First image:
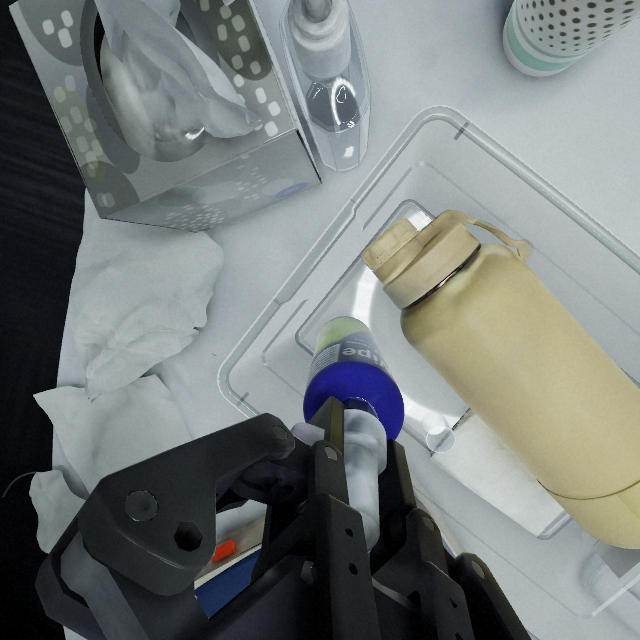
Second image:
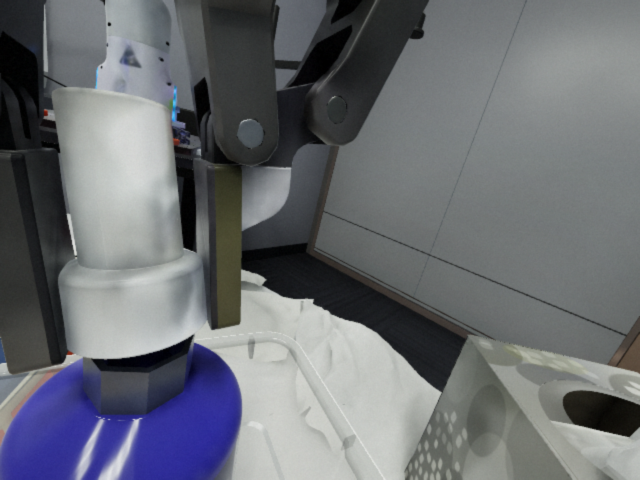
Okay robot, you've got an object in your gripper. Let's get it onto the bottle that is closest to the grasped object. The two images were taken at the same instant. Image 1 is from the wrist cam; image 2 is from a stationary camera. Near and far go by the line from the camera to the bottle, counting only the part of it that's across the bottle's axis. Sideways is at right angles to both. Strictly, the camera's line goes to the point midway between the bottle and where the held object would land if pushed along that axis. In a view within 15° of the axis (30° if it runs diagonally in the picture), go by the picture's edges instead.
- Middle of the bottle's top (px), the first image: (352, 431)
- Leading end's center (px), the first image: (353, 435)
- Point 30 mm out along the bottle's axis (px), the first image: (350, 467)
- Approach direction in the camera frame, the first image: [0.11, -0.16, 0.98]
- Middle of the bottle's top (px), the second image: (144, 337)
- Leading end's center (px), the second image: (143, 323)
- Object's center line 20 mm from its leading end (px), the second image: (137, 239)
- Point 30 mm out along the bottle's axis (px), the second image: (151, 218)
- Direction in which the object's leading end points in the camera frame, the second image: [-0.05, 0.98, 0.21]
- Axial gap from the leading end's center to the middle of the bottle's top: 0.0045 m
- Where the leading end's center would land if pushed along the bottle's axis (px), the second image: (143, 339)
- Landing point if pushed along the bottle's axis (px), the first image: (354, 431)
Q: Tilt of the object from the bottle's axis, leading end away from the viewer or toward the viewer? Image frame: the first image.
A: Toward
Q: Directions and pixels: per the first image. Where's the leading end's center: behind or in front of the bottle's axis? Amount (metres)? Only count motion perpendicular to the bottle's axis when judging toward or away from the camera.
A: 0.0002 m in front
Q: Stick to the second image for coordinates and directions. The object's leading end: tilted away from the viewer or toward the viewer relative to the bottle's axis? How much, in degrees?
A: 10.3° toward
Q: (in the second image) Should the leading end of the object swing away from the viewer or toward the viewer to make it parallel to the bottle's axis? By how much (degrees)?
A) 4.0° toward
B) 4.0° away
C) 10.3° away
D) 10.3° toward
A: C
